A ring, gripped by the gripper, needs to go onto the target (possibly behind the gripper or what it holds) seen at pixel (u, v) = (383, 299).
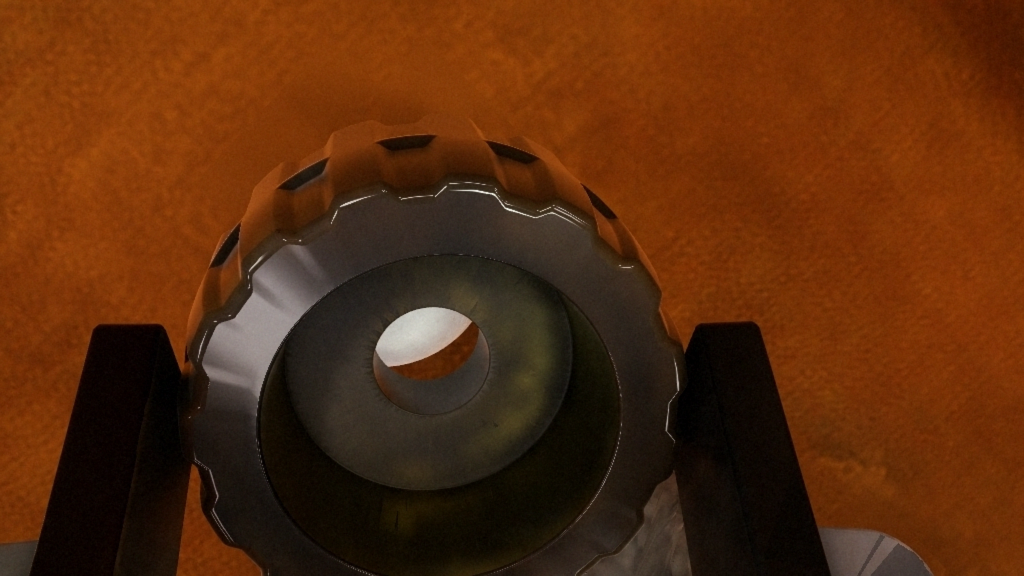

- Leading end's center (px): x=425, y=328
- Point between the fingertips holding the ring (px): x=445, y=336
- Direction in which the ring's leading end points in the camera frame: [-0.15, -0.32, 0.94]
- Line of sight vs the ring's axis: 21°
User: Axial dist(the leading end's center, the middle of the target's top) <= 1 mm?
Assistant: No
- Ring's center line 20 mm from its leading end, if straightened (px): x=434, y=398
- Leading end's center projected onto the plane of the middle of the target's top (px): x=422, y=308
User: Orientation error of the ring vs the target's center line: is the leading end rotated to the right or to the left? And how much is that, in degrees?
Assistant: 1° left
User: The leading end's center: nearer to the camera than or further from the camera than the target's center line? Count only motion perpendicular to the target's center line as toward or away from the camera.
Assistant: Further
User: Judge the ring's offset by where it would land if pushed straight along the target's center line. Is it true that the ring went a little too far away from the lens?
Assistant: Yes
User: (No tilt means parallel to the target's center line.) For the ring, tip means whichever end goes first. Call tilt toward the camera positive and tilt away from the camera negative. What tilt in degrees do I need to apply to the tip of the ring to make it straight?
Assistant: +5°
